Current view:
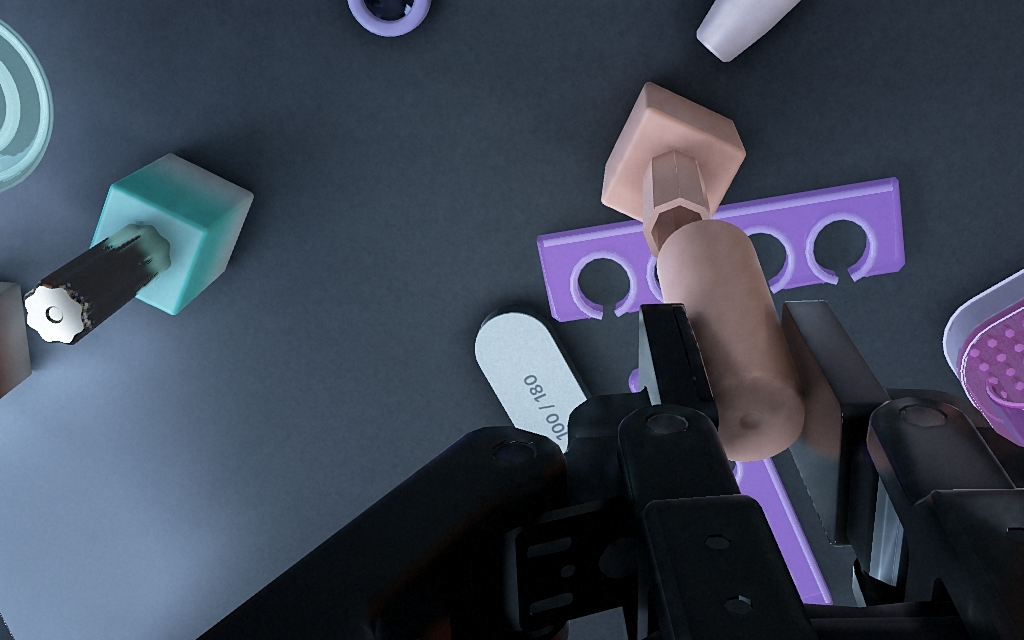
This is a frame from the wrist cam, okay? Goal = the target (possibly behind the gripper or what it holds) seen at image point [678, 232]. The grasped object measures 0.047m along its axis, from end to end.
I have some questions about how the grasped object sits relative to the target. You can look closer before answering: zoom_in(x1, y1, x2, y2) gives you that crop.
zoom_in(550, 150, 830, 430)
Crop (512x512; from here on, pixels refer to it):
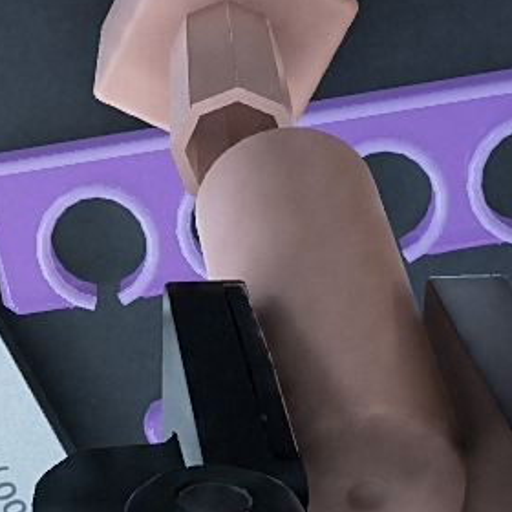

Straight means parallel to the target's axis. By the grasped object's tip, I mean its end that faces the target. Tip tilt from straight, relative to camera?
12° toward the camera.

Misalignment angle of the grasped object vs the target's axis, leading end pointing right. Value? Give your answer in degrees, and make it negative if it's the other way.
-3

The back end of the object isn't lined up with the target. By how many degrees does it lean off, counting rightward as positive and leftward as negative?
+3°

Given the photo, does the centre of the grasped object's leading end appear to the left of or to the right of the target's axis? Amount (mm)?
4 mm right

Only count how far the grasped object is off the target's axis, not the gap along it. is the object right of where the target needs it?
yes

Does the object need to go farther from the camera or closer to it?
Closer to the camera, by 3 mm.

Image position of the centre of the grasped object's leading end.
x=285, y=207

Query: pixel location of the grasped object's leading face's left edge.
x=195, y=223

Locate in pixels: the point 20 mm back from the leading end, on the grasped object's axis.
x=316, y=314

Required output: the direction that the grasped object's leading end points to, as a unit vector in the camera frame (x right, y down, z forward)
[0.01, -0.53, 0.85]

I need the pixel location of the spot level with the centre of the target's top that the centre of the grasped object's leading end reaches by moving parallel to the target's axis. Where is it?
x=278, y=167

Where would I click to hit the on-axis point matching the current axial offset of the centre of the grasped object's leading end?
x=240, y=189
